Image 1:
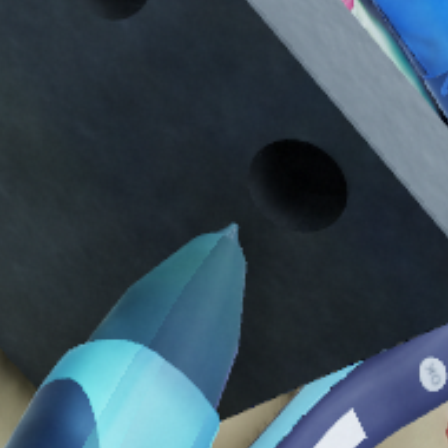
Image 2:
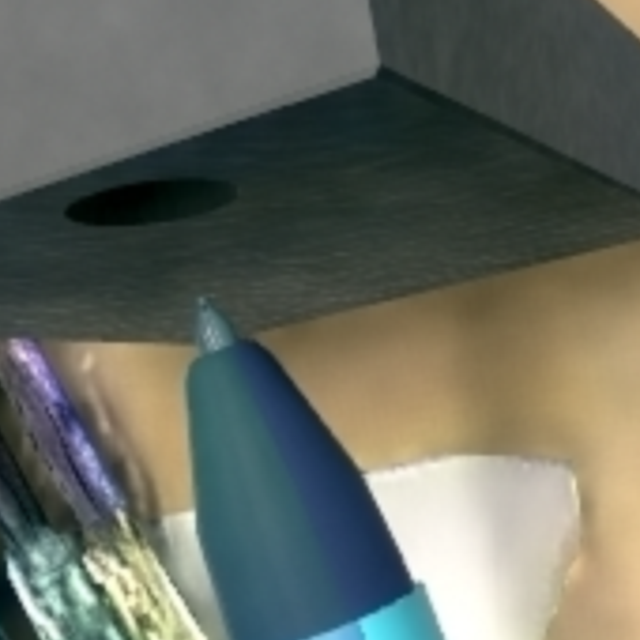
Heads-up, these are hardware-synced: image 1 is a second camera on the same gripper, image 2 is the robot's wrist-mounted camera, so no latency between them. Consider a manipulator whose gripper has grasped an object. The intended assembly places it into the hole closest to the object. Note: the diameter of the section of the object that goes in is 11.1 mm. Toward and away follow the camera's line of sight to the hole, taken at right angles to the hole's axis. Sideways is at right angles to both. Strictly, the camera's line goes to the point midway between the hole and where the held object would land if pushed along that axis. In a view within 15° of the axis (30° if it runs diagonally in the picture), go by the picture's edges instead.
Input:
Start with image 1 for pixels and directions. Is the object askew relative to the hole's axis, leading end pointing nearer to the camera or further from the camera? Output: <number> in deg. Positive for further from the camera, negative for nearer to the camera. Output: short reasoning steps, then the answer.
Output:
Leading end at (234, 226)
30 mm back along its center line: (141, 383)
If it were straight, that would be at (131, 352)
The difference has a component of 20.6 px further from the camera
At about 5.3 px/mm, that's 20.6 / 5.3 = 3.9 mm
Its back end leans asin(3.9 / 30) = 7° that way, so its leading end points nearer to the camera
Answer: -7
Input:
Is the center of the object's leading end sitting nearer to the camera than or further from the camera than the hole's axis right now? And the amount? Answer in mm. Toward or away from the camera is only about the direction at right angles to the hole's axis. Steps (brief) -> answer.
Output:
Image 1: leading end at (234, 226), hole at (295, 187)
Image 2: leading end at (201, 298), hole at (153, 203)
Let g be the gap along the axis, d the offset away from image 1's camera, and s the offset to the right in image 1
s ≈ -3.3 mm
In image 1 it looks 9.3 mm out along the axis: 0.57 g + 0.82 d + 0.02 s = 9.3
In image 2 it looks 8.6 mm out along the axis: 0.97 g + 0.15 d - 0.18 s = 8.6
Solving: g = 7.3 mm, d = 6.4 mm
Answer: Further, 6.4 mm
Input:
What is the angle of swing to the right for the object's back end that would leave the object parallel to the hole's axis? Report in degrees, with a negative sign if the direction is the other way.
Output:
-6
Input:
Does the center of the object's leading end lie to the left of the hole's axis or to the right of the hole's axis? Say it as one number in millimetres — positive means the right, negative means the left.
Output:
-3.3
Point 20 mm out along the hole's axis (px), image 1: (238, 261)
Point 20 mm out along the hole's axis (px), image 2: (197, 438)
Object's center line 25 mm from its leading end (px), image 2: (296, 557)
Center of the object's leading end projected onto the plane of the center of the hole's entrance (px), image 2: (186, 217)
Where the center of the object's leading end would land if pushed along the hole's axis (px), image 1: (254, 202)
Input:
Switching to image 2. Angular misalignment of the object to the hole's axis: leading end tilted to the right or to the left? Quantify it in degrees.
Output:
Left, 10°
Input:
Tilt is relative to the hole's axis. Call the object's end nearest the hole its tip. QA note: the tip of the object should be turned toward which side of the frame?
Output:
Right
